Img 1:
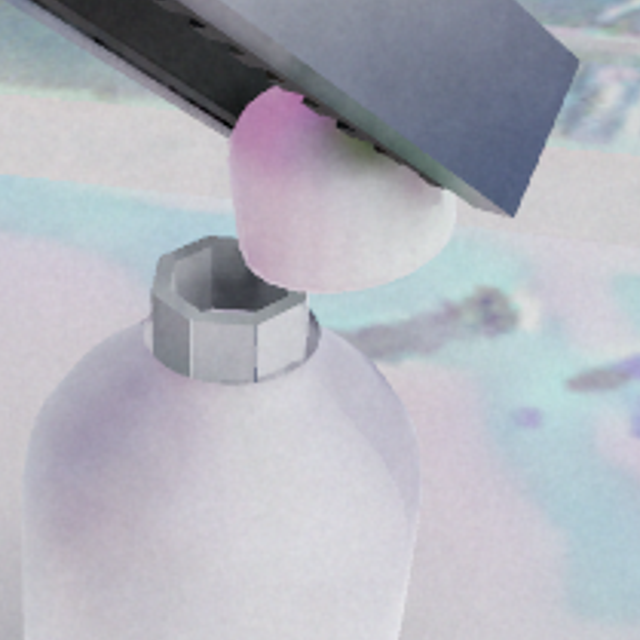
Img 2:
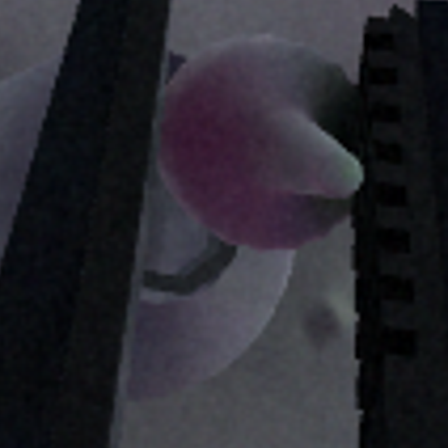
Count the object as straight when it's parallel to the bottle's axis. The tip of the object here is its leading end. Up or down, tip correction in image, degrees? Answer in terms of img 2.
Down 8°
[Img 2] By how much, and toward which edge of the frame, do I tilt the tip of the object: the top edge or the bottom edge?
8° toward the bottom edge
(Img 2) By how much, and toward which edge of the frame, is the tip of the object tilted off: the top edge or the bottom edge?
8° toward the top edge
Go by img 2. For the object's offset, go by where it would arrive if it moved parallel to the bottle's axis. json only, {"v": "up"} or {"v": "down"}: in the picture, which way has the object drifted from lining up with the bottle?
{"v": "up"}
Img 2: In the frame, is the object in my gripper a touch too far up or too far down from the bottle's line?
up
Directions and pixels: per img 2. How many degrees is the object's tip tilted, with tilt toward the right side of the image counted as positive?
5°
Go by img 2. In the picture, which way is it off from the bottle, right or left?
right
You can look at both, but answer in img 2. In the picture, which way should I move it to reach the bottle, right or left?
left
